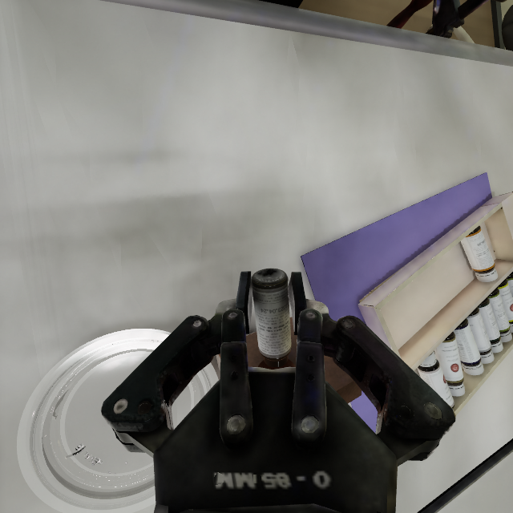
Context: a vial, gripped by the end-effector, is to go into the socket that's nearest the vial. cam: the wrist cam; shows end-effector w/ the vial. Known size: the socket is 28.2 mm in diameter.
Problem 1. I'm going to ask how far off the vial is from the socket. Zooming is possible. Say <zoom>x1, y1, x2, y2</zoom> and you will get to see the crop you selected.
<zoom>160, 280, 340, 460</zoom>
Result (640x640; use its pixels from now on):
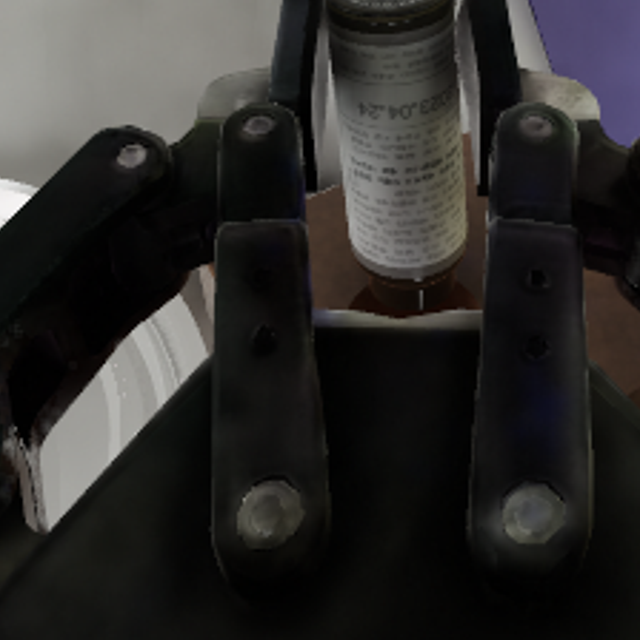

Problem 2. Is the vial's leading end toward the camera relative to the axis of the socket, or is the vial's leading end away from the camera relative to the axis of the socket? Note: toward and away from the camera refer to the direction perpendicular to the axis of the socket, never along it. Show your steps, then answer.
Leading end at (412,278), socket at (413,320)
Gap along the axis ≈ 3.8 mm
Pushed straight in, it lands at (413,292)
Its miss has a component of 27.2 px away from the camera
Scale that way ≈ 3.6 px/mm
Offset = 27.2 / 3.6 = 7.6 mm
Answer: away

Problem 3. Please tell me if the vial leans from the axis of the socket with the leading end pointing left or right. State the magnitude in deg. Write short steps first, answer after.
Leading end at (412,278)
50 mm back along its center line: (395,76)
If it were straight, that would be at (393,77)
The difference has a component of 2.0 px right
At about 5.22 px/mm, that's 2.0 / 5.22 = 0.4 mm
Its rear end leans asin(0.4 / 50) = 0° that way
Answer: 0 deg

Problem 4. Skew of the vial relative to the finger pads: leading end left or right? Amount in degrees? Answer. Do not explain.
right, 3 deg

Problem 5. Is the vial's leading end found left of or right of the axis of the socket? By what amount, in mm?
right, 0.6 mm

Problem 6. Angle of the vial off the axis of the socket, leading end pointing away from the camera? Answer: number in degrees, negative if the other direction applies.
0
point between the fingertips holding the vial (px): (390,8)
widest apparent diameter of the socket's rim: 137 px
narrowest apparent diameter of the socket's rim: 105 px
